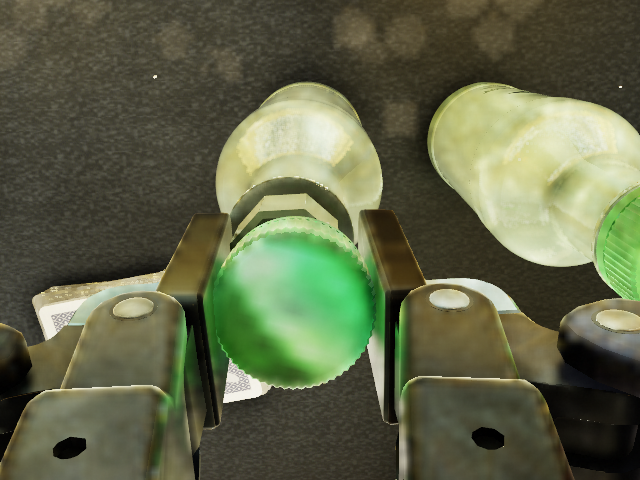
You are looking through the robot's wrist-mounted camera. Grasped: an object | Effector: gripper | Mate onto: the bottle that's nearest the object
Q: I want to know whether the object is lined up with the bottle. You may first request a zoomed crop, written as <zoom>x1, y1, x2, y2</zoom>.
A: <zoom>170, 190, 400, 420</zoom>
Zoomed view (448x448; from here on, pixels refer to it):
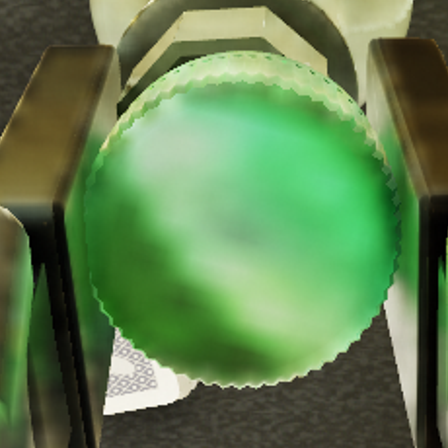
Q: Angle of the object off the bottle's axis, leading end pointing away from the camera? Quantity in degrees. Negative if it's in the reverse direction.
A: +9
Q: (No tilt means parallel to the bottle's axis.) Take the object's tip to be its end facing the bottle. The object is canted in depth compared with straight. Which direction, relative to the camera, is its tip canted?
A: Away from the camera
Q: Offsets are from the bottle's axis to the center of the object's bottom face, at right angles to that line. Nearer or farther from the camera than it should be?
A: farther
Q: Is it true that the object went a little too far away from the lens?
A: Yes
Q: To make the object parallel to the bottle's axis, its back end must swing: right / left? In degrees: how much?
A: 0°
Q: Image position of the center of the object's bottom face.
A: [244, 192]
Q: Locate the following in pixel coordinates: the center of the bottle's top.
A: [225, 141]
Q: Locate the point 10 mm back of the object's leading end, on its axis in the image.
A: [242, 219]
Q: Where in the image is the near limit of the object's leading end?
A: [264, 52]
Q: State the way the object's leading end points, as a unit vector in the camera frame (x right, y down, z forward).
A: [-0.02, -0.15, 0.99]
